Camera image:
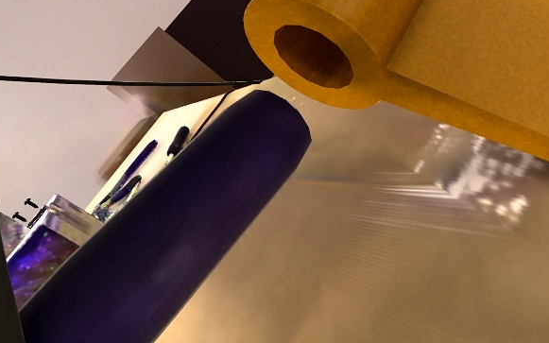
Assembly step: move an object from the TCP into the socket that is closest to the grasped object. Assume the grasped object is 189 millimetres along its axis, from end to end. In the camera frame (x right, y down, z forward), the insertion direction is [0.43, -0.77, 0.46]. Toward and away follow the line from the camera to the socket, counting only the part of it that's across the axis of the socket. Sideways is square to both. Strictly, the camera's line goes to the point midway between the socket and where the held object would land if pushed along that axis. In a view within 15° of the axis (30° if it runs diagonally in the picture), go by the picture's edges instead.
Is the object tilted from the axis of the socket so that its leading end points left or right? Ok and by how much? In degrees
8° right
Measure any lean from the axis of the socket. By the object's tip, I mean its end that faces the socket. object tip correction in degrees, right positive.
-8
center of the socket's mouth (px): [312, 58]
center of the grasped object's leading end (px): [283, 114]
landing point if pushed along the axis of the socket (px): [320, 56]
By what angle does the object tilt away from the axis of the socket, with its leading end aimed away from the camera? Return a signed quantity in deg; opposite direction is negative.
+7
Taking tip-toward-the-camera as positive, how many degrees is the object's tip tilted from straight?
-7 degrees
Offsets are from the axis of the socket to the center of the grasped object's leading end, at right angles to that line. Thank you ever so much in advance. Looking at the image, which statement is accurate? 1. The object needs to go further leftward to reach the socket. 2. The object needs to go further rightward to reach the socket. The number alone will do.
1
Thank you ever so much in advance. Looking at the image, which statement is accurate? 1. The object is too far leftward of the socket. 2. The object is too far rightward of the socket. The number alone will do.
2
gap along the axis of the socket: 20.0 mm
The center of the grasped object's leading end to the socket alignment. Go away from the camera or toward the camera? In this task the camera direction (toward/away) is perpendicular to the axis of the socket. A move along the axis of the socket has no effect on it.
away
